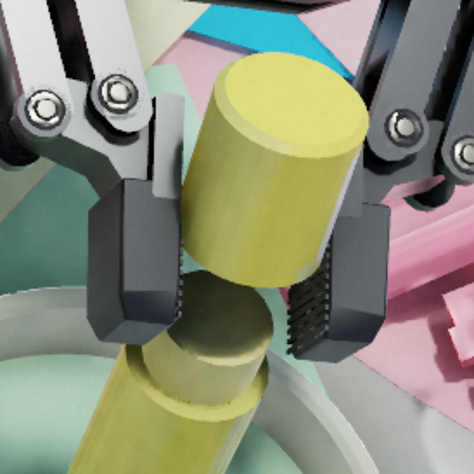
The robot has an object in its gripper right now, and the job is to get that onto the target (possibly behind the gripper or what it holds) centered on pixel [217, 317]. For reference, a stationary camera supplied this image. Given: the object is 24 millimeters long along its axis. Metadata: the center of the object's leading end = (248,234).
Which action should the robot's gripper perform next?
Tilt the object's back end 5° to the right and 8° nearer to the camera, pivoting on its lower end. Move the object 1 mm to the right and 2 mm nearer to the camera. Then guide it straight on.
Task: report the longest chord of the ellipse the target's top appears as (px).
119
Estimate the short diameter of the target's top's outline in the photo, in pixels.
90
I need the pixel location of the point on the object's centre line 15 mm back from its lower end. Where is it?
(276,150)
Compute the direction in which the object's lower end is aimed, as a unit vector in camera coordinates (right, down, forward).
[-0.25, 0.75, 0.62]
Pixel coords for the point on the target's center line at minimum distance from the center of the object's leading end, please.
(249,247)
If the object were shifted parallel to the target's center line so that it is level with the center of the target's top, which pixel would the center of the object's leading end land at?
(216,304)
